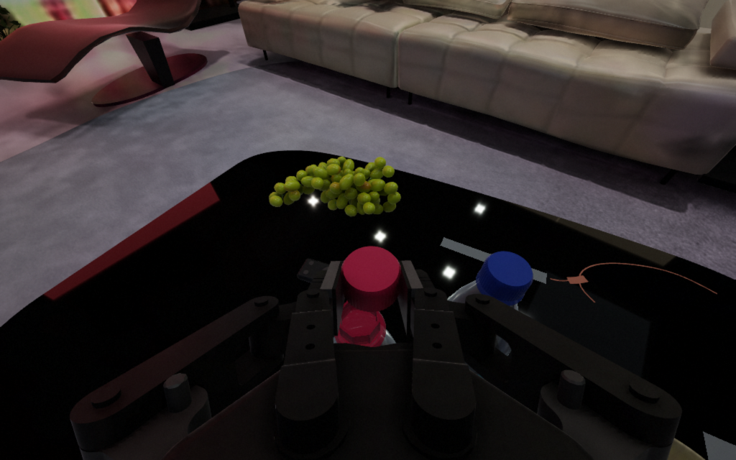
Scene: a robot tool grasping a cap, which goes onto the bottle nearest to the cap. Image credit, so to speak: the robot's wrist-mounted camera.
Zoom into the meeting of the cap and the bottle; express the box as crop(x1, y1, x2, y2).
crop(310, 240, 440, 370)
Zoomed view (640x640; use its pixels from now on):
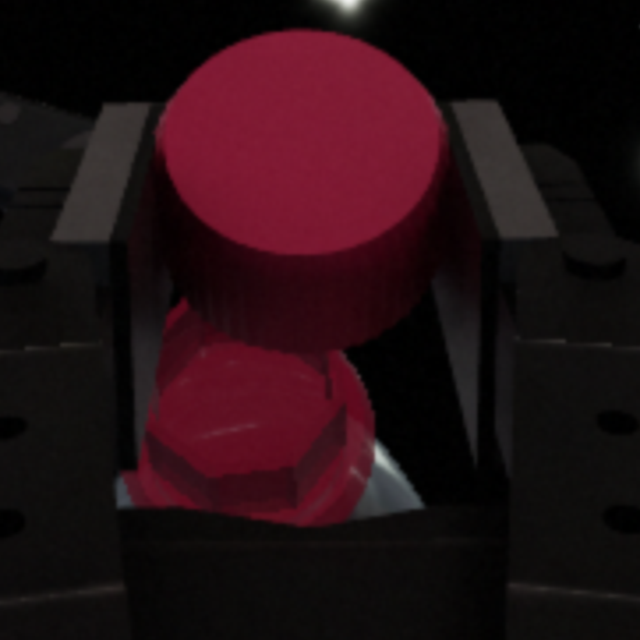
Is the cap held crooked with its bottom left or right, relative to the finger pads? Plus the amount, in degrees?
0°
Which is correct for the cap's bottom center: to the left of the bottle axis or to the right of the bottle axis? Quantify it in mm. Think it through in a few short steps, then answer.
Bottom at [302, 224], bottle at [240, 373]
Gap along the axis ≈ 22.7 mm
Pushed straight on, it lands at [305, 325]
Its miss has a component of 67.5 px right
Scale that way ≈ 8.55 px/mm
Offset = 67.5 / 8.55 = 7.9 mm
=> Right, 7.9 mm
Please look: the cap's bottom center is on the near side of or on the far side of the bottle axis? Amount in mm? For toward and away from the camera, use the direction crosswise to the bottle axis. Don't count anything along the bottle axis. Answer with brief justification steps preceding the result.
Bottom at [302, 224], bottle at [240, 373]
Gap along the axis ≈ 22.7 mm
Pushed straight on, it lands at [305, 325]
Its miss has a component of 43.4 px to the far side
Scale that way ≈ 7.93 px/mm
Offset = 43.4 / 7.93 = 5.5 mm
=> Far side, 5.5 mm
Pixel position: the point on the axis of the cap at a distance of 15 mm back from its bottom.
[301, 141]
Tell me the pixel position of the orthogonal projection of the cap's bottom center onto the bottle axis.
[230, 275]
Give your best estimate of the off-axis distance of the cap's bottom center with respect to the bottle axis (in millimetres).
9.6 mm
